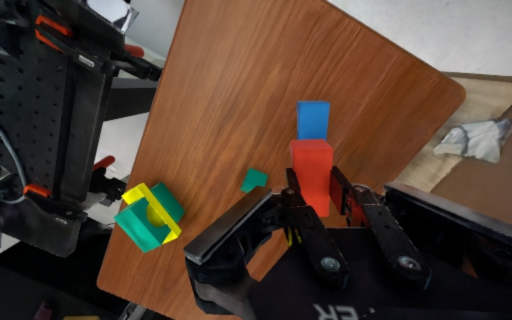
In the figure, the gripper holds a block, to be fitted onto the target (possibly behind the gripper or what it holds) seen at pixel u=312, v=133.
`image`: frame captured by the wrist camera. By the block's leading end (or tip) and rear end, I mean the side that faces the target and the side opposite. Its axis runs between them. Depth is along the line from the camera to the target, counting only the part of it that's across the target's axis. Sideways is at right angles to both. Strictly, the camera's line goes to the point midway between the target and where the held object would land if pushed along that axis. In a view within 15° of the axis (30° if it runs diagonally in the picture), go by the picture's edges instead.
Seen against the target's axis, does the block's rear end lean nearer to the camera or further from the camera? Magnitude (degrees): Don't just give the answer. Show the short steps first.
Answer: Leading end at (305, 170)
20 mm back along its center line: (309, 180)
If it were straight, that would be at (309, 180)
The difference has a component of 0.3 px further from the camera
At about 1.09 px/mm, that's 0.3 / 1.09 = 0.3 mm
Its rear end leans asin(0.3 / 20) = 1° that way, so its leading end points nearer to the camera
Answer: Further, 1°
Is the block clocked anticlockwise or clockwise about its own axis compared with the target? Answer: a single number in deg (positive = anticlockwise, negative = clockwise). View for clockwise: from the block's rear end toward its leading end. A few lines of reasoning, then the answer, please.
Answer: Across its leading end, its midline runs from (289, 171) to (322, 170)
Matched to the target, that would run from (289, 170) to (321, 170)
So it's rolled about 2° anticlockwise
Answer: 2
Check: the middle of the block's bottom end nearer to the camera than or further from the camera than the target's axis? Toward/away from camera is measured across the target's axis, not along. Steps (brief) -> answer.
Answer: Leading end at (305, 170), target at (312, 133)
Gap along the axis ≈ 30.6 mm
Pushed straight on, it lands at (301, 159)
Its miss has a component of 17.1 px further from the camera
Scale that way ≈ 0.91 px/mm
Offset = 17.1 / 0.91 = 18.8 mm
Answer: Further
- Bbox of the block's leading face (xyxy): [289, 138, 323, 199]
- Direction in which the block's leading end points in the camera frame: [0.06, -0.35, 0.93]
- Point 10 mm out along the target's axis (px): (314, 135)
